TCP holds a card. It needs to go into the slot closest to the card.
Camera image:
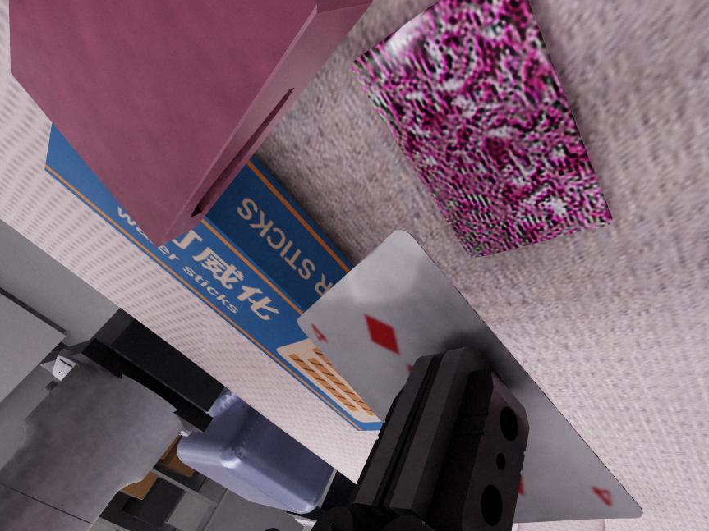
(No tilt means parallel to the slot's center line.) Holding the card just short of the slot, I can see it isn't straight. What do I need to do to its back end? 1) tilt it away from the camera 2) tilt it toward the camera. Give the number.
1
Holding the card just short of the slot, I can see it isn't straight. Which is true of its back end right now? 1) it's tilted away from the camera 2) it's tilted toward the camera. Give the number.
2
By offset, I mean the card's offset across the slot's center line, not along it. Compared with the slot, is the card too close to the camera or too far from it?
Too close
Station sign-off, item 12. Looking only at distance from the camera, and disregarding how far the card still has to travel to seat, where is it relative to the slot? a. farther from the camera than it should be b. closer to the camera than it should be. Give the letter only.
b
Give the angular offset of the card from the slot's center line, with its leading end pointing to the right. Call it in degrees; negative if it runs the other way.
-4.7
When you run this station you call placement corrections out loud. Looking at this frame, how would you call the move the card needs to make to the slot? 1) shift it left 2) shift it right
1
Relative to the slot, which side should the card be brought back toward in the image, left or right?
Left
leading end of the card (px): (337, 282)
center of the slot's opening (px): (231, 166)
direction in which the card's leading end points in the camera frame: [-0.65, -0.75, -0.11]
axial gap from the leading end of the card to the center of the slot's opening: 38 mm
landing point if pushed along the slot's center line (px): (241, 151)
